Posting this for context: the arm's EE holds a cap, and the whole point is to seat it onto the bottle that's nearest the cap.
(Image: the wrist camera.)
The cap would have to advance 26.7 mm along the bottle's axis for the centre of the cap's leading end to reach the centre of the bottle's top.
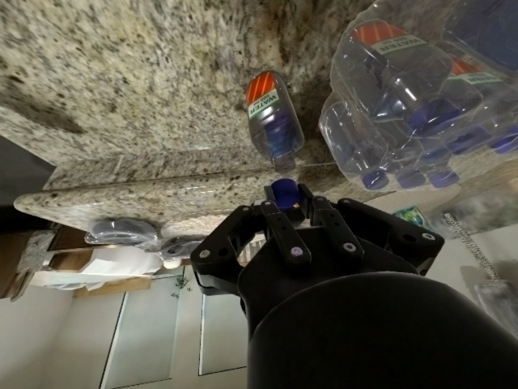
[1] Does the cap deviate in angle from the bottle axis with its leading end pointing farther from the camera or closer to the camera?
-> Farther
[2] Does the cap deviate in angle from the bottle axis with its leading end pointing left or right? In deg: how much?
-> 0°
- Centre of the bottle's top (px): [285, 167]
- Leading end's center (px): [282, 188]
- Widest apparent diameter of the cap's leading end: 28 px
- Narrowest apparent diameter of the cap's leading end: 18 px
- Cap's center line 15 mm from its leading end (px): [285, 198]
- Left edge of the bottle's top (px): [274, 170]
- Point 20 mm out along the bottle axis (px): [288, 181]
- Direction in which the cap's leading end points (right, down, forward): [-0.07, -0.77, 0.63]
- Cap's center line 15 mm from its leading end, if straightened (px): [285, 200]
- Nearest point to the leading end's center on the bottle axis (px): [290, 186]
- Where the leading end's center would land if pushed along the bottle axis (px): [278, 169]
